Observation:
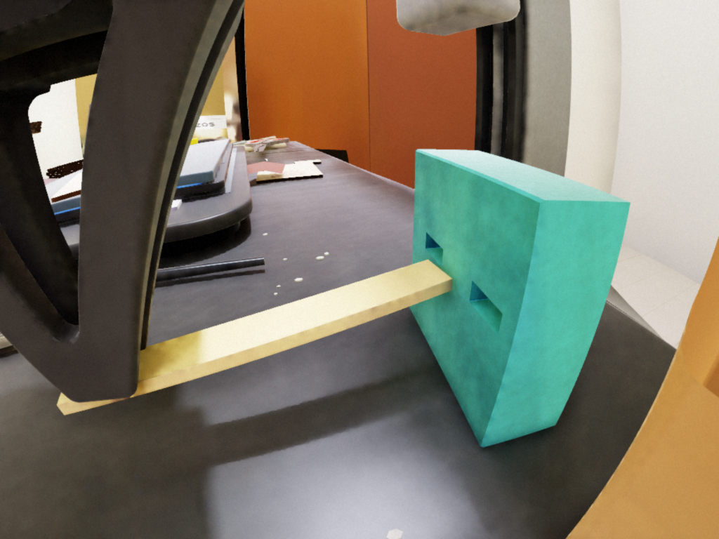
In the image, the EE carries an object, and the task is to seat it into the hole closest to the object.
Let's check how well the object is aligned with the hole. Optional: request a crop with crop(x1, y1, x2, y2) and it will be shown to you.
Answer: crop(210, 150, 460, 400)
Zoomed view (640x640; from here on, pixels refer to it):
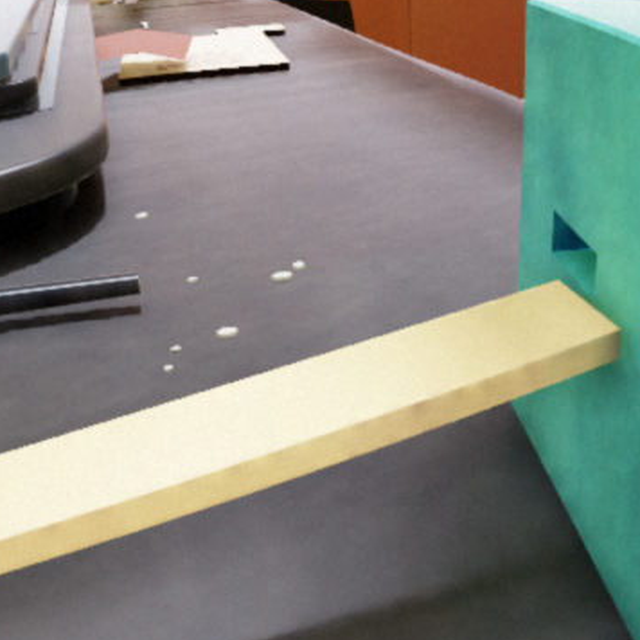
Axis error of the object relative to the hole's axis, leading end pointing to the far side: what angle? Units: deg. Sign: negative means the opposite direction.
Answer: 12
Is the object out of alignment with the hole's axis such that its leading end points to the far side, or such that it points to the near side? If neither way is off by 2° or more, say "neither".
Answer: Far side
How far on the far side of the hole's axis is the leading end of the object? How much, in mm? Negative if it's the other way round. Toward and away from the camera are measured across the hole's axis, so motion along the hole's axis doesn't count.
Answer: -6.1
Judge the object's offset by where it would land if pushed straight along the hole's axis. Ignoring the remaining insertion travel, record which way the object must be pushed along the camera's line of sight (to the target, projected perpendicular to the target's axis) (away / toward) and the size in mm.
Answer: Away, 6.1 mm
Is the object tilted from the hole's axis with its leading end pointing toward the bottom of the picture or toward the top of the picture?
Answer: Up
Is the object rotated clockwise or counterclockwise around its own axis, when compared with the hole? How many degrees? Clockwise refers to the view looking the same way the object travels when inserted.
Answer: Clockwise, 2°
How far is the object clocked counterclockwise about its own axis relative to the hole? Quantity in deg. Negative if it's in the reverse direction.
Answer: -2
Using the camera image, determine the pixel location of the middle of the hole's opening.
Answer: (572,253)
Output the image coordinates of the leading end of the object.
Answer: (591,316)
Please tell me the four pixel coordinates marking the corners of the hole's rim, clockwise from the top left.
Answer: (553,209), (597,254), (593,301), (551,252)
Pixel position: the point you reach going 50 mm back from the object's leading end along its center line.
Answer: (34,498)
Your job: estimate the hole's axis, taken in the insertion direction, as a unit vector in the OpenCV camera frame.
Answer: [0.99, -0.08, 0.13]
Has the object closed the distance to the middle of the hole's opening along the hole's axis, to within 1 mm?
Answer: Yes
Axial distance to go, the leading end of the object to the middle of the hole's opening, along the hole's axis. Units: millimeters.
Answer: 0.9 mm
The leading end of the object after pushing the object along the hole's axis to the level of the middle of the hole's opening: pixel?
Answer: (600,315)
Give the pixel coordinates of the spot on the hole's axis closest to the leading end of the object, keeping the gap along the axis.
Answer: (563,254)
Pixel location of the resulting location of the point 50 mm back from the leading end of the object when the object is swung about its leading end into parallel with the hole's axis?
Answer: (29,364)
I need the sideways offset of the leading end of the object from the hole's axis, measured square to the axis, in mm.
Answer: 8.6 mm
